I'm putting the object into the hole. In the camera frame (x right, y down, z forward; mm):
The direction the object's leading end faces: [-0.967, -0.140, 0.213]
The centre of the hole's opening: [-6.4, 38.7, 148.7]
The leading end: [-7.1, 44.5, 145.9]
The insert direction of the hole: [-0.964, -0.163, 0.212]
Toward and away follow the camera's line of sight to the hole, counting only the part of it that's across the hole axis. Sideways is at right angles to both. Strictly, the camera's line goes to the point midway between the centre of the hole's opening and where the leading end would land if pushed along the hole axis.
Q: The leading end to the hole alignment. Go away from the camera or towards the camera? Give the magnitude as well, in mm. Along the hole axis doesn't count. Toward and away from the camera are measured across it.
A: away, 0.9 mm

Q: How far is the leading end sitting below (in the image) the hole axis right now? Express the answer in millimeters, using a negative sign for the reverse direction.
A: 6.4

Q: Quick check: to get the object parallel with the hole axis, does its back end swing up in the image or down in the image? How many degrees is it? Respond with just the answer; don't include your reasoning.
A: down, 1°
